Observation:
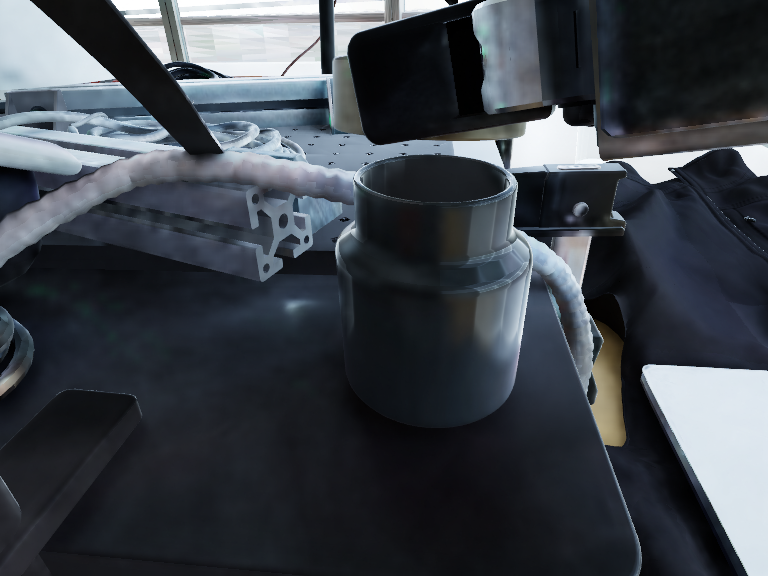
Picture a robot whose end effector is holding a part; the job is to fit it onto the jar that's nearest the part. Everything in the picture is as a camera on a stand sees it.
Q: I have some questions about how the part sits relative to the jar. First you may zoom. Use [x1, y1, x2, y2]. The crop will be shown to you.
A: [290, 0, 630, 340]
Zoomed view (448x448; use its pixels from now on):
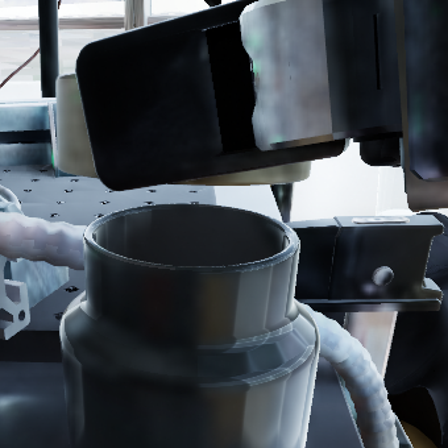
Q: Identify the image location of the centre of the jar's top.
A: (189, 230)
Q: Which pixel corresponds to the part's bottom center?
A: (180, 172)
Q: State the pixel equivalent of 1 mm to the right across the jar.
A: 4.7
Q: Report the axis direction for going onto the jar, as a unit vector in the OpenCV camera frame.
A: [0.02, 0.86, 0.51]
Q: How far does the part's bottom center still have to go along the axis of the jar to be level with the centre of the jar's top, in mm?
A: 13.3 mm
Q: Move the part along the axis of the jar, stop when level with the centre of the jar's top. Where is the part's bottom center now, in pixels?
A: (179, 238)
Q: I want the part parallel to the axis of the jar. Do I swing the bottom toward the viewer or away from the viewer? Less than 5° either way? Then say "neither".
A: Away
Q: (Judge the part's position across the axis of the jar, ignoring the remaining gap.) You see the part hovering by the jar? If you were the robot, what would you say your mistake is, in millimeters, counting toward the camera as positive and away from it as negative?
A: +5.3 mm
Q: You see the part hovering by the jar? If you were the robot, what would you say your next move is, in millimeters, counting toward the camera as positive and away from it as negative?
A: -5.3 mm
